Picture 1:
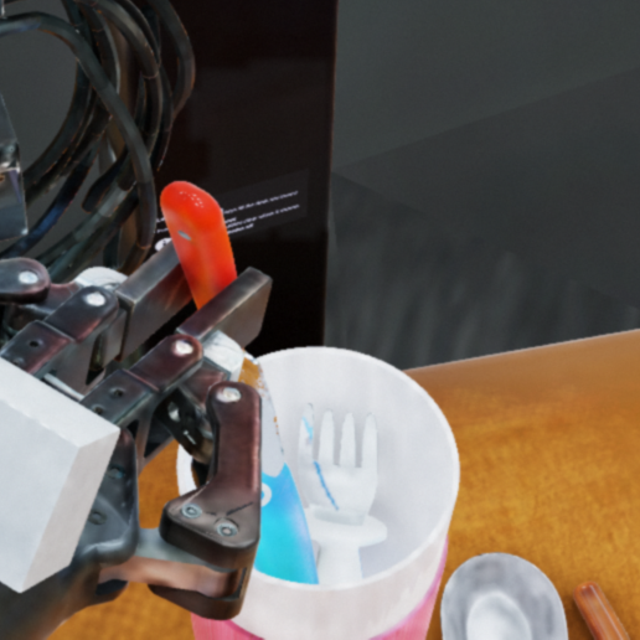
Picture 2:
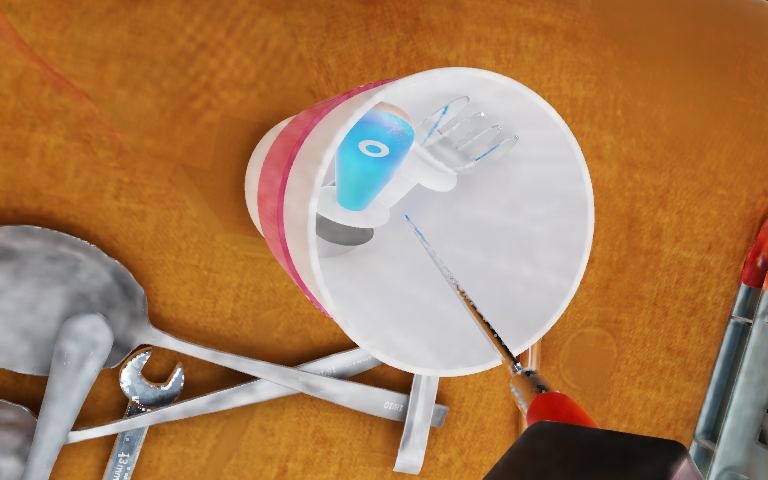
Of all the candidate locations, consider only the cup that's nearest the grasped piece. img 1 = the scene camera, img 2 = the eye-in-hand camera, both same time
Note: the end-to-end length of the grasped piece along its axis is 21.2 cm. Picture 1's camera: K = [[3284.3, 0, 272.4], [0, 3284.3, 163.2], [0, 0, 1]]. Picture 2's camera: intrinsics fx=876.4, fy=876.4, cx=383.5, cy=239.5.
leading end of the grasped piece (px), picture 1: (268,474)
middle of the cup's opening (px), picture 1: (318,465)
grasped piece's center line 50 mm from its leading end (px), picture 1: (251,417)
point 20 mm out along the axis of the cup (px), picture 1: (319,432)
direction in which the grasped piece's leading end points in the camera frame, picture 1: [0.10, 0.42, 0.90]
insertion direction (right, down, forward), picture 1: [-0.01, 0.59, 0.81]
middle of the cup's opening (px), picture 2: (458,225)
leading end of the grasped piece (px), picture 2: (408,221)
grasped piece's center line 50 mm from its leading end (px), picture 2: (445,272)
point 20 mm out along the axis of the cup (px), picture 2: (488,232)
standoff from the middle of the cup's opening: 2.7 mm
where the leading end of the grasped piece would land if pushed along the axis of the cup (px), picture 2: (405,220)
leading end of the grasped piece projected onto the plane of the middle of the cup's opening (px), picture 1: (268,478)
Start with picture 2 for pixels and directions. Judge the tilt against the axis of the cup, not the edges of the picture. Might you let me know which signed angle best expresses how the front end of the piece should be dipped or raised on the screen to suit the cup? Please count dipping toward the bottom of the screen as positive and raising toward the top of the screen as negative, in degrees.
+10.1°
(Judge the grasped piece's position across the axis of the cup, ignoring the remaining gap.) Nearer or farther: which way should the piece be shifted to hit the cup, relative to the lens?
Farther
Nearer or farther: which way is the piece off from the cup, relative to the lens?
Nearer
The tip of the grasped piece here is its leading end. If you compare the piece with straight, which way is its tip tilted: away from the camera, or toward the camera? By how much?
Away from the camera, 7.8 degrees
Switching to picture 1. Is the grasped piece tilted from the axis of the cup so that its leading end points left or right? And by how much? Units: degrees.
right, 5.9 degrees
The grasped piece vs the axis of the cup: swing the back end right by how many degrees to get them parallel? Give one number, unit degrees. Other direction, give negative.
5.9
